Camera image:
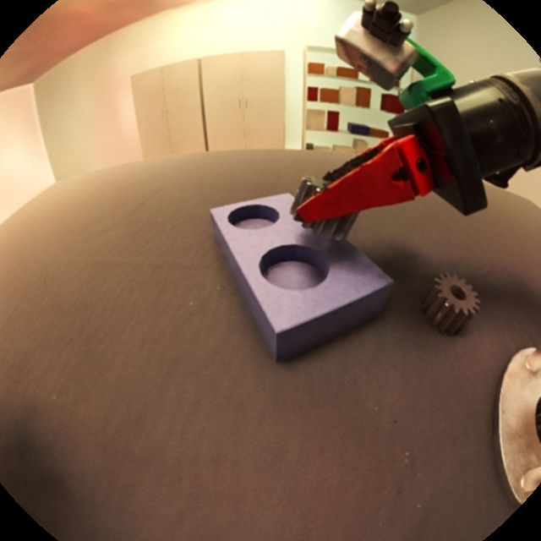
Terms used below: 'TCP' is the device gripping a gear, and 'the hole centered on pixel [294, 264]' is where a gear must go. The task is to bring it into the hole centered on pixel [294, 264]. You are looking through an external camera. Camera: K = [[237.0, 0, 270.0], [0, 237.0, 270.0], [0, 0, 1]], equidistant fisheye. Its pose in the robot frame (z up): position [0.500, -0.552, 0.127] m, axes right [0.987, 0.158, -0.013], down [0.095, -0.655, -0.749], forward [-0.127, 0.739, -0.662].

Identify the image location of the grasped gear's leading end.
[318, 222]

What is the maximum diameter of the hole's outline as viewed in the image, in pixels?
70

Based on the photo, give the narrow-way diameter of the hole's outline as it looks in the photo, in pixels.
46

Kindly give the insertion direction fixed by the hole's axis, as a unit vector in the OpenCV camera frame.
[0.01, 0.75, 0.66]

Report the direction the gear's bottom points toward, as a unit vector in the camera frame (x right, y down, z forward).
[-0.31, 0.75, 0.58]

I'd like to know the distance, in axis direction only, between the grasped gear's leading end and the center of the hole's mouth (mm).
16

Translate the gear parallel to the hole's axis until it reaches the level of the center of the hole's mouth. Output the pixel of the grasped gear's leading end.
[316, 242]

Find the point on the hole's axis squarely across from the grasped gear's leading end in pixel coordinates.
[295, 243]

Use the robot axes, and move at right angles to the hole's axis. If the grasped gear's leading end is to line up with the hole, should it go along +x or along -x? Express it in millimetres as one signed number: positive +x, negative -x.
-14

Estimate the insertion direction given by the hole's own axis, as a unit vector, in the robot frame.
[0.00, 0.00, -1.00]

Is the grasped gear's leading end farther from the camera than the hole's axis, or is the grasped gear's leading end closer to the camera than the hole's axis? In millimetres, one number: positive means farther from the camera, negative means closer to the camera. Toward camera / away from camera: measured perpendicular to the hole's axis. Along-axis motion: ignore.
27

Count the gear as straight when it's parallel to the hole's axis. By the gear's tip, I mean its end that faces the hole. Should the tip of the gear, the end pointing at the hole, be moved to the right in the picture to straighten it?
Yes

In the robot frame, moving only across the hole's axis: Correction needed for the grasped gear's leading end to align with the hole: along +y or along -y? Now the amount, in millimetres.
27 mm -y

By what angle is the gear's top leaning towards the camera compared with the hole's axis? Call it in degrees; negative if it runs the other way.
-7

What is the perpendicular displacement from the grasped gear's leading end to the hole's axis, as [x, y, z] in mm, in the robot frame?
[-13.5, -27.2, 0.0]
